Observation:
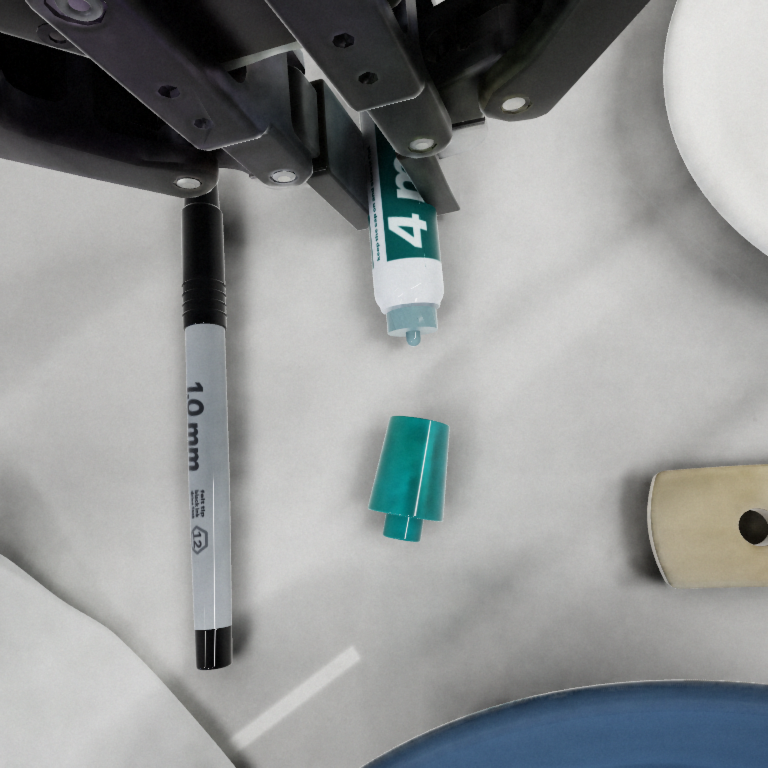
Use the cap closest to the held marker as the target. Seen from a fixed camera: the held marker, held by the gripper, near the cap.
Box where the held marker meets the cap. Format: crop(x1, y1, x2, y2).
crop(240, 210, 530, 500)
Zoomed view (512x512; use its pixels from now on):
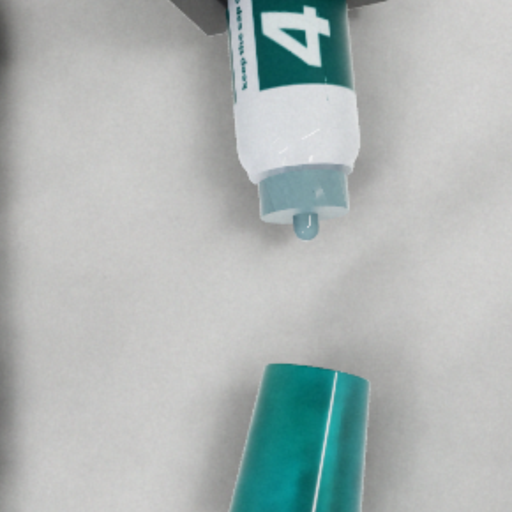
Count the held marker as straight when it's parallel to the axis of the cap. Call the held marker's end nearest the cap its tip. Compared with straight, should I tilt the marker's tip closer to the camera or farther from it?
Closer to the camera.
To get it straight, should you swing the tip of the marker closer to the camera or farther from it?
closer
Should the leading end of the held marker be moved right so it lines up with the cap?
Yes
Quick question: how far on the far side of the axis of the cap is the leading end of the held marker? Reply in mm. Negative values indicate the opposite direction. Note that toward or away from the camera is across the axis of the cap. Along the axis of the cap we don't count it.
1
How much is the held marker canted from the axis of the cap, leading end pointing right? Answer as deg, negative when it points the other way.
14.3
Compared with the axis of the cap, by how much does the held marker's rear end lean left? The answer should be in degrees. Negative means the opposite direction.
14.3
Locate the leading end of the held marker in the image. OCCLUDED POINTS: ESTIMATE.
(307, 241)
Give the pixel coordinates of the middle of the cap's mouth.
(317, 373)
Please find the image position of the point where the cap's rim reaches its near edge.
(318, 367)
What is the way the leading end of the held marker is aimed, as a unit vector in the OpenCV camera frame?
[0.09, 0.99, -0.10]
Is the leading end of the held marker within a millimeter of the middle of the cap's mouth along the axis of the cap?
No
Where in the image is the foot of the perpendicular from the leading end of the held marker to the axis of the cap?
(337, 244)
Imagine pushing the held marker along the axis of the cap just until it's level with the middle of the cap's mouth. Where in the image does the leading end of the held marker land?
(286, 369)
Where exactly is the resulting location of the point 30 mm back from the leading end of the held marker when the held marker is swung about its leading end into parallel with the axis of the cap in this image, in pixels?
(340, 42)
